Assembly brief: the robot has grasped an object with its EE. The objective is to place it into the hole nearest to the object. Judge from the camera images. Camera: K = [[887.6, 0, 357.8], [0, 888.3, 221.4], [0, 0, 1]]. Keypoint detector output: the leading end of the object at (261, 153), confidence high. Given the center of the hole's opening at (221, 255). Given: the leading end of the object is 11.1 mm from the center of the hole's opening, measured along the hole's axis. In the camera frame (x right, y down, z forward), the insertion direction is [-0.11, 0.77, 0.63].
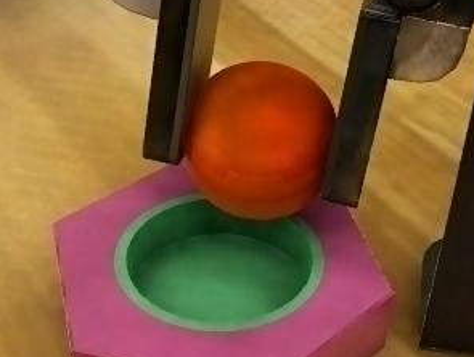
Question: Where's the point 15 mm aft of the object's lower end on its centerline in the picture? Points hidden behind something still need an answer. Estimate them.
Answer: (260, 114)
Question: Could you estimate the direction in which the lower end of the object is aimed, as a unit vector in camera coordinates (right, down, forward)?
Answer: [-0.09, 0.41, 0.91]
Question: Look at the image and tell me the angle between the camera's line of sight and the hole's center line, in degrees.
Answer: 48°
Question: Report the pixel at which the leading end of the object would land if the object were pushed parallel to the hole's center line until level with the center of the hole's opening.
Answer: (259, 197)
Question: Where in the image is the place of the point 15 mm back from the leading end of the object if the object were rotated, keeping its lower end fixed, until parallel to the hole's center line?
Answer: (264, 89)
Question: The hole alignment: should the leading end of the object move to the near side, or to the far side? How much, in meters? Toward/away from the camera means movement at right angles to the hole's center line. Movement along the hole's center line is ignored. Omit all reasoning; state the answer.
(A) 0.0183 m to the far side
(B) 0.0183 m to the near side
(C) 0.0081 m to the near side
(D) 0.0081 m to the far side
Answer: B
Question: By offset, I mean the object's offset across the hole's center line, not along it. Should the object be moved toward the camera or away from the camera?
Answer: toward the camera
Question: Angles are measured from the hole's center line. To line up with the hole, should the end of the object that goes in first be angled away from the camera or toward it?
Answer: toward
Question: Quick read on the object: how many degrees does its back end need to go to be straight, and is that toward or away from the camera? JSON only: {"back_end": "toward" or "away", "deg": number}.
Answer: {"back_end": "away", "deg": 26}
